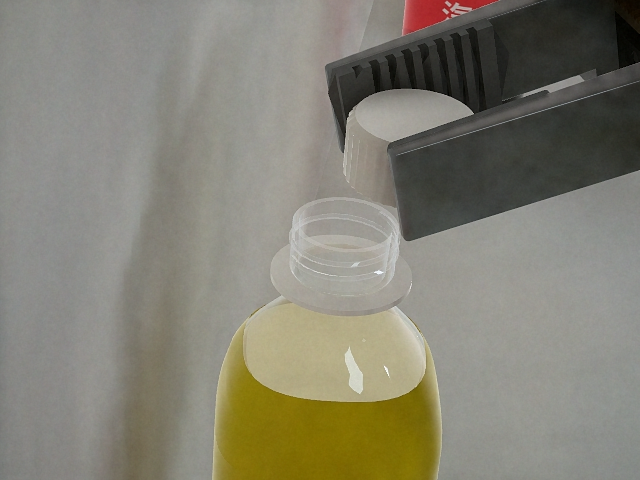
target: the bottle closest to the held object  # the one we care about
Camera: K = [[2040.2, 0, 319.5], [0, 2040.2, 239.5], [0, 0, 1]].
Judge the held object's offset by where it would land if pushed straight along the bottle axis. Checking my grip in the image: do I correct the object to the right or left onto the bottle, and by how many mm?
Left, 13.6 mm
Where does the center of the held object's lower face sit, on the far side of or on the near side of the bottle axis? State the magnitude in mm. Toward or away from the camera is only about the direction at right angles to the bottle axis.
Near side, 10.4 mm
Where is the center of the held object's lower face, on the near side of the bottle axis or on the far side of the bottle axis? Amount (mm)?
Near side, 10.4 mm
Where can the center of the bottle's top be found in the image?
(345, 224)
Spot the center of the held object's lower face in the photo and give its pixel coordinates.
(409, 176)
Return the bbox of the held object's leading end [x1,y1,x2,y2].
[342, 144, 476, 211]
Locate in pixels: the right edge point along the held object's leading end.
(476, 182)
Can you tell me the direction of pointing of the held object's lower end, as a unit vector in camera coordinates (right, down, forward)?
[-0.06, 0.85, 0.52]
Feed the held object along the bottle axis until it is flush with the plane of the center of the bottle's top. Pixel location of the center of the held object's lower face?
(401, 252)
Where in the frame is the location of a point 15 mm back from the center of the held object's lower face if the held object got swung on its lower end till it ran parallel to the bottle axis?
(416, 118)
